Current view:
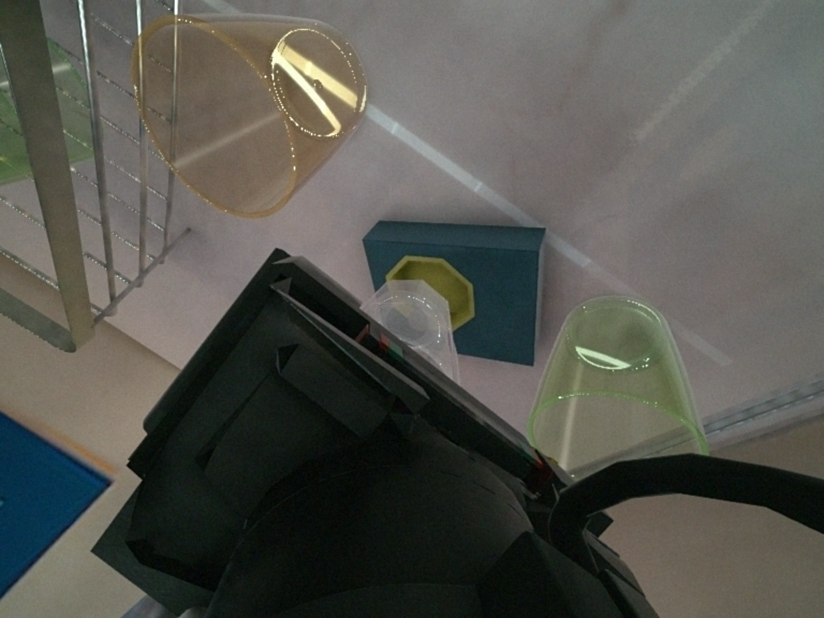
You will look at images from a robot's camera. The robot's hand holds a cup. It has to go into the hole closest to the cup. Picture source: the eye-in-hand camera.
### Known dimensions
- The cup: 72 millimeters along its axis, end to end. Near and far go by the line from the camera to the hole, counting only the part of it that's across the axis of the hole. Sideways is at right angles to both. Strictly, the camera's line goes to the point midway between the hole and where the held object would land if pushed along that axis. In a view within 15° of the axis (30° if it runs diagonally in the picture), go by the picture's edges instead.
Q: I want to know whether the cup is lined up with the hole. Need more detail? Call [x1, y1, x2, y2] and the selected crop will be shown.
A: [360, 240, 510, 390]
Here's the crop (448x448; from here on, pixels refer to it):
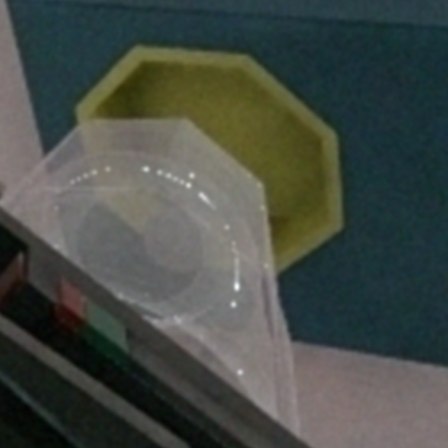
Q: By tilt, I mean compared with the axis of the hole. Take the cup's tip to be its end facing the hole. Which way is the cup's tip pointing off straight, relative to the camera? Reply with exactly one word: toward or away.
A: away
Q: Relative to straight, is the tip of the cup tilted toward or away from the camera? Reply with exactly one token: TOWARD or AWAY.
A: AWAY
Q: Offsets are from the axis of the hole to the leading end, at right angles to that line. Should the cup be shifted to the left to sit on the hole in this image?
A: No
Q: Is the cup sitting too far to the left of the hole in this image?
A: Yes
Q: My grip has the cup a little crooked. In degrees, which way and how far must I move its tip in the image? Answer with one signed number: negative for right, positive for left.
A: -6°
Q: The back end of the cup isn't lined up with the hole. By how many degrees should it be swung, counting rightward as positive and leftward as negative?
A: -6°
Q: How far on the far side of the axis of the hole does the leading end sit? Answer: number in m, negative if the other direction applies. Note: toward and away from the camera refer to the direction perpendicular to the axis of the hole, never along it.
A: -0.0028
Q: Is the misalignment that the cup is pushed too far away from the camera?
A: No
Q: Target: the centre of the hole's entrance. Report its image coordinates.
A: (207, 167)
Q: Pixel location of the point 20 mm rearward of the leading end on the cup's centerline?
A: (127, 283)
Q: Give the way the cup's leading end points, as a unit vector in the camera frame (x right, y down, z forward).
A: [0.15, -0.43, 0.89]
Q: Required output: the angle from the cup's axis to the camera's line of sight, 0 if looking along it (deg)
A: 29°
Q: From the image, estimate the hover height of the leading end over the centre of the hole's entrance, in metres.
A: 0.0261 m
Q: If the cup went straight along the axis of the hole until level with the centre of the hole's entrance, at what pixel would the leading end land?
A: (194, 147)
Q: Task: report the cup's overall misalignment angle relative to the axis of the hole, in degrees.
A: 19°
